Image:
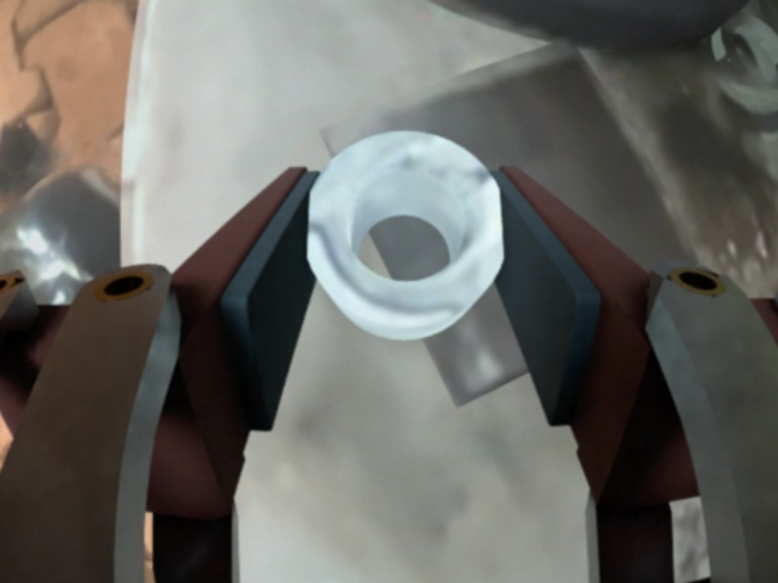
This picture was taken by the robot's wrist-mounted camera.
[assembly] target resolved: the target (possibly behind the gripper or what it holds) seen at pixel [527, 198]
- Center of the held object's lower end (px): (403, 259)
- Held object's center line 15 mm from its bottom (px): (404, 241)
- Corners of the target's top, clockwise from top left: (318, 130), (576, 36), (707, 272), (452, 413)
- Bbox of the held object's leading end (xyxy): [323, 185, 483, 339]
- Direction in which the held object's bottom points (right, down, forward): [-0.02, 0.17, 0.98]
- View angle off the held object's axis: 14°
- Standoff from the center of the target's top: 9.7 mm
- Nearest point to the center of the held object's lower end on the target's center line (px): (538, 187)
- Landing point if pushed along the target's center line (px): (402, 266)
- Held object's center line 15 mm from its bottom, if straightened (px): (405, 245)
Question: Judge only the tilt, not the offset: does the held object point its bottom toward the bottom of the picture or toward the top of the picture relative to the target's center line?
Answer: Down
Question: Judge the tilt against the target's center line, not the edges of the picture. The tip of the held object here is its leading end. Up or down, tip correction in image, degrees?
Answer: Up 4°
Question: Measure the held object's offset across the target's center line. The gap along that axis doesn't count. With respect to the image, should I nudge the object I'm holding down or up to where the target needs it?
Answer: up
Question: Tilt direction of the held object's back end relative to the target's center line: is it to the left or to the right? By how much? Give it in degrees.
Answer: 1° left
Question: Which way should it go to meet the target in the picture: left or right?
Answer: Right
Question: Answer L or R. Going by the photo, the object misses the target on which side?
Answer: L
